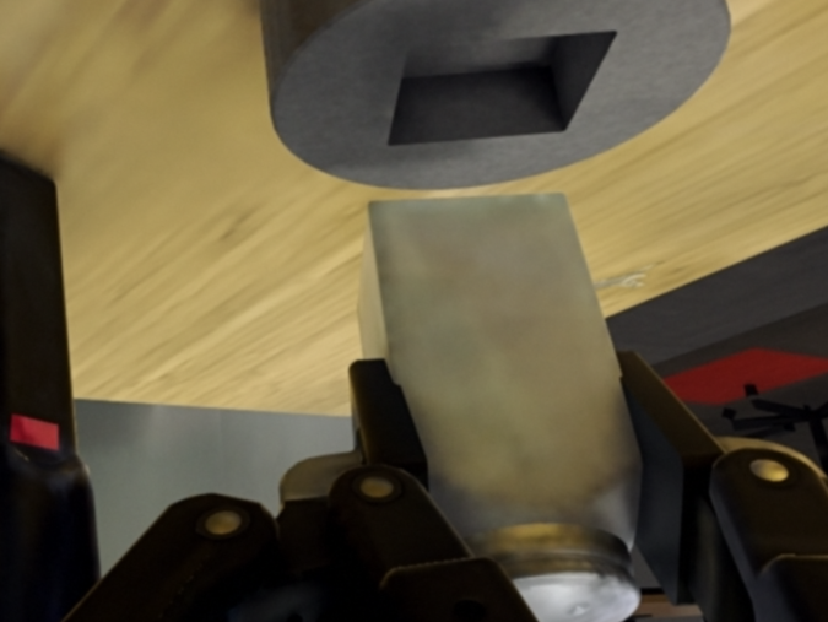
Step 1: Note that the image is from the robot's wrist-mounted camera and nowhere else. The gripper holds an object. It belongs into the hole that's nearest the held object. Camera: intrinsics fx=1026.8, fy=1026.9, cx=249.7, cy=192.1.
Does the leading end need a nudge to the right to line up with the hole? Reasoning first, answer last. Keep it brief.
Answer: Leading end at [454, 253], hole at [493, 93]
Gap along the axis ≈ 25.0 mm
Pushed straight in, it lands at [432, 135]
Its miss has a component of 67.9 px to the left
Scale that way ≈ 5.4 px/mm
Offset = 67.9 / 5.4 = 12.6 mm
=> Yes

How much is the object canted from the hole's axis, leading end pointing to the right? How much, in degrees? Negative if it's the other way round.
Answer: -2

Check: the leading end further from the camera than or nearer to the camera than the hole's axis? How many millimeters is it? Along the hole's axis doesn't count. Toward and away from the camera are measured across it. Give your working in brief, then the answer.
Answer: Leading end at [454, 253], hole at [493, 93]
Gap along the axis ≈ 25.0 mm
Pushed straight in, it lands at [432, 135]
Its miss has a component of 29.6 px further from the camera
Scale that way ≈ 2.5 px/mm
Offset = 29.6 / 2.5 = 11.8 mm
=> 11.8 mm further

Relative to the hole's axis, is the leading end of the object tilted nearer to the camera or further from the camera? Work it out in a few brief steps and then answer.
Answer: If it were straight, the object would be seen about 69° from end-on
It's seen about 54° from end-on
Its tail end leans 69 - 54 = 15° nearer to the camera, so its leading end points further from the camera
=> Further

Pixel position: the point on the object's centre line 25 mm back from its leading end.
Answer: [478, 371]

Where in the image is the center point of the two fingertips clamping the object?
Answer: [490, 405]

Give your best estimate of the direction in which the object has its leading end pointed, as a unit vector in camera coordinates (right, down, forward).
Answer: [-0.04, -0.76, 0.65]

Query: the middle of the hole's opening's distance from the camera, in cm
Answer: 19.4 cm

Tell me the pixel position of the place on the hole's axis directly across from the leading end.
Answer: [520, 216]

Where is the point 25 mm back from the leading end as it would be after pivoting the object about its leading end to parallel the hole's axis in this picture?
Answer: [478, 385]

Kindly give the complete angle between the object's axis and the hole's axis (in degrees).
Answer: 15
